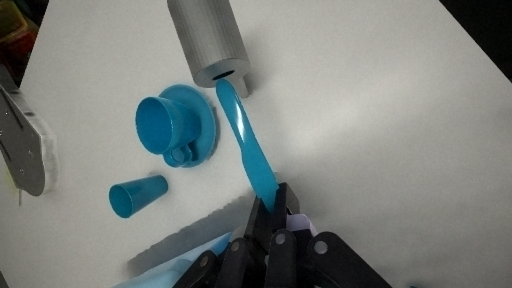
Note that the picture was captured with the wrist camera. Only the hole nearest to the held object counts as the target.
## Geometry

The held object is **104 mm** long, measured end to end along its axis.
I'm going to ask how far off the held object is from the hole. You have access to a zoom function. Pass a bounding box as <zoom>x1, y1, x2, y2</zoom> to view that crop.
<zoom>180, 50, 280, 150</zoom>
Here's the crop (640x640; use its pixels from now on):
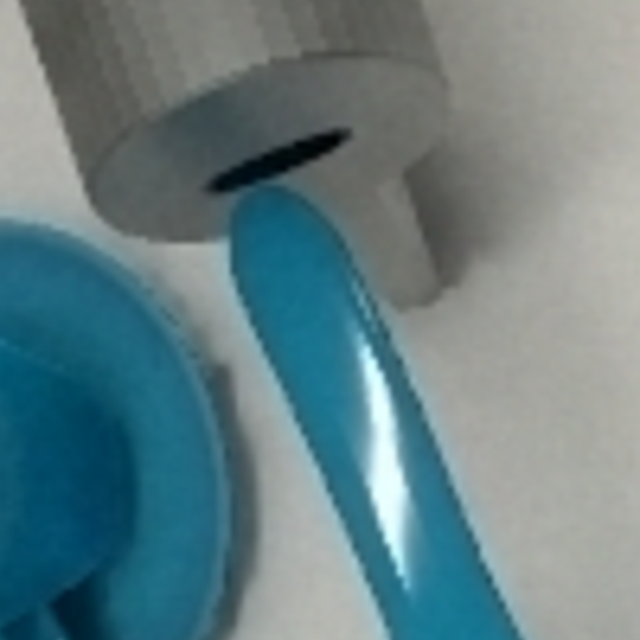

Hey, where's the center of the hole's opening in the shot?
(277, 162)

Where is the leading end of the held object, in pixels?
(255, 190)

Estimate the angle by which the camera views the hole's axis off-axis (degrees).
68°

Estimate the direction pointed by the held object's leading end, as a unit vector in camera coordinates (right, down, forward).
[-0.40, -0.91, -0.11]

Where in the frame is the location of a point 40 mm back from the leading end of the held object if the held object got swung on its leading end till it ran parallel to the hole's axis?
(390, 582)

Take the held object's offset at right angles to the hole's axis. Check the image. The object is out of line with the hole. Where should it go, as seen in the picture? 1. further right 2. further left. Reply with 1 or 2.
1

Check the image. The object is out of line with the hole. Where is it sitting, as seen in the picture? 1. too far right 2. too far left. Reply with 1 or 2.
2

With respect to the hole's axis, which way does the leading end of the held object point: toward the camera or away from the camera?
Toward

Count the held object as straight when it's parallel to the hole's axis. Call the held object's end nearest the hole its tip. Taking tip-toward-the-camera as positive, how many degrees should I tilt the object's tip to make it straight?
-4 degrees

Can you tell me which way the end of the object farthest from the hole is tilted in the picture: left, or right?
Right

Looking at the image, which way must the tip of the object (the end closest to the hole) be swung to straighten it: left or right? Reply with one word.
right
